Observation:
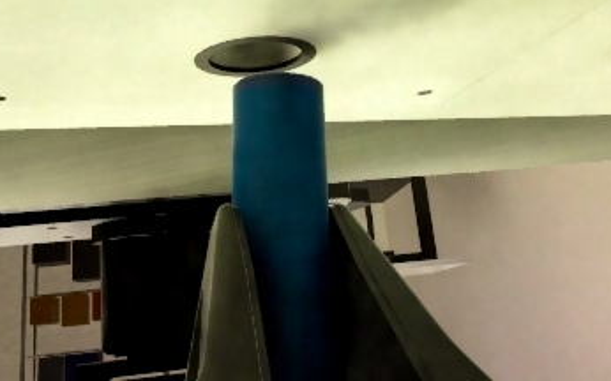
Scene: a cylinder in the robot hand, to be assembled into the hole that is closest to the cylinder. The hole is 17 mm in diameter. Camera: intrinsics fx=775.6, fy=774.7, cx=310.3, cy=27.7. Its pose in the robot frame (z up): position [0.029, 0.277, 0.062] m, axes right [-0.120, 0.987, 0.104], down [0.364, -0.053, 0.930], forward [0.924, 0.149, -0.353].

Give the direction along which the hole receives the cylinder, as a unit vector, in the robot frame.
[0.00, 0.00, -1.00]
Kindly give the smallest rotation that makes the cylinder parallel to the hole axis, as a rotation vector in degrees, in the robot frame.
[-4, 1, 0]
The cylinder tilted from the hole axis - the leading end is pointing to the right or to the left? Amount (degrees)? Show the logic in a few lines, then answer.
Leading end at (278, 85)
30 mm back along its center line: (281, 262)
If it were straight, that would be at (294, 262)
The difference has a component of 13.5 px to the left
At about 6.18 px/mm, that's 13.5 / 6.18 = 2.2 mm
Its tail end leans asin(2.2 / 30) = 4° that way, so its leading end points to the right
=> right, 4°
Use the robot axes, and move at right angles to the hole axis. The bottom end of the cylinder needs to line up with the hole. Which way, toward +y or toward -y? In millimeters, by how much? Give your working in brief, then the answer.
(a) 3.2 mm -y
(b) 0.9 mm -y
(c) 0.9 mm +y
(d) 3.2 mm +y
Move to the right ≈ -3.5 mm, along [-0.09, 1.00, 0.00]
Move away from the viewer ≈ 2.9 mm, along [1.00, 0.09, 0.00]
y: -3.5 × 1.0 + 2.9 × 0.09 = -3.2 mm
=> a
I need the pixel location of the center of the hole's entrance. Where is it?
(255, 58)
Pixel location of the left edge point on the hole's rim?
(208, 62)
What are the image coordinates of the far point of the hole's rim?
(257, 72)
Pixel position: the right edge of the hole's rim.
(302, 53)
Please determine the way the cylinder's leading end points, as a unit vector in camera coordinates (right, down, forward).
[-0.03, -0.93, 0.37]
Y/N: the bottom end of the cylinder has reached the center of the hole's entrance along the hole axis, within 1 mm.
no
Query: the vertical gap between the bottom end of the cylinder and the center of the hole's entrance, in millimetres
6.5 mm
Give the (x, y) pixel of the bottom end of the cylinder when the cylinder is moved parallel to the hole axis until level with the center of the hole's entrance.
(274, 51)
